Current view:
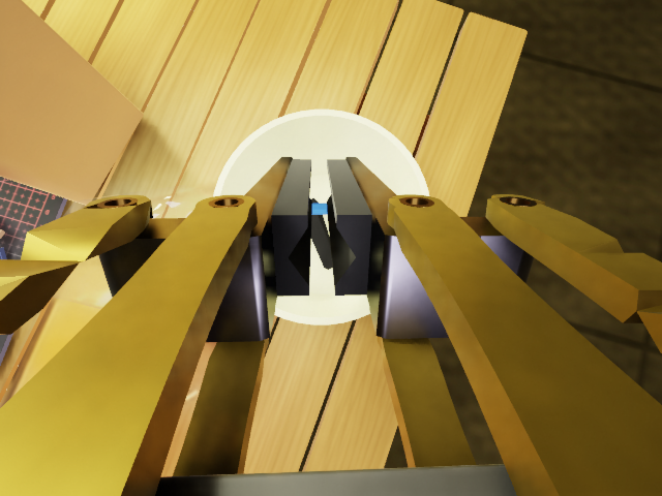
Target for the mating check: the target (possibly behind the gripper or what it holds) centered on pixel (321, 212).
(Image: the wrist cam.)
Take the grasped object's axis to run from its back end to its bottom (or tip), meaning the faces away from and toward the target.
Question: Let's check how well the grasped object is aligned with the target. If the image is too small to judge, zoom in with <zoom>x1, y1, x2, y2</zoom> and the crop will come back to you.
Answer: <zoom>120, 40, 480, 400</zoom>
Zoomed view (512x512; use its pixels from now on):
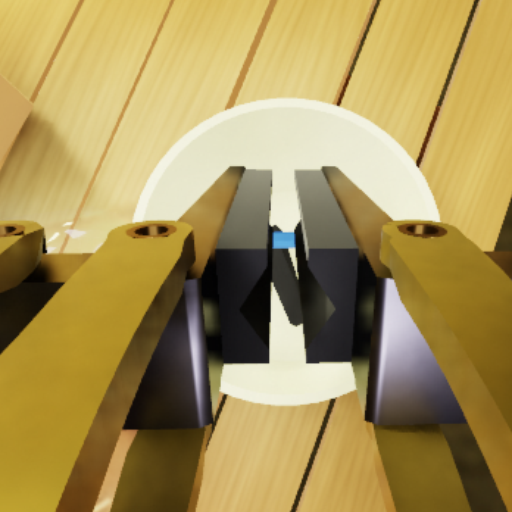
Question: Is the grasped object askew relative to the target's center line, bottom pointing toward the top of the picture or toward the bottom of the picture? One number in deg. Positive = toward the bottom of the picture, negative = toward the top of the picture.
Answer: 0
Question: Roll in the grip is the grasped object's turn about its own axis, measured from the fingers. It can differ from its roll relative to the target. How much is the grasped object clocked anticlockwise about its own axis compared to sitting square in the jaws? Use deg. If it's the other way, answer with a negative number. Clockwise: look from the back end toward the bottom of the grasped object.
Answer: +1
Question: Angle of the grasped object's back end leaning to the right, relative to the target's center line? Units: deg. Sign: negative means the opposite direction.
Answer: +2
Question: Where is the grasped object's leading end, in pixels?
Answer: (283,241)
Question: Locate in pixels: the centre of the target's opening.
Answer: (286,245)
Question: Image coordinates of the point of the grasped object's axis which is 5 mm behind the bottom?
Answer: (283,237)
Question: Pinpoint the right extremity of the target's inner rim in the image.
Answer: (433,245)
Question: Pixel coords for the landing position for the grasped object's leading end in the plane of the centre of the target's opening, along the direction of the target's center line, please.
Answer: (284,244)
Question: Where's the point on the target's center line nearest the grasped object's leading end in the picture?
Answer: (285,242)
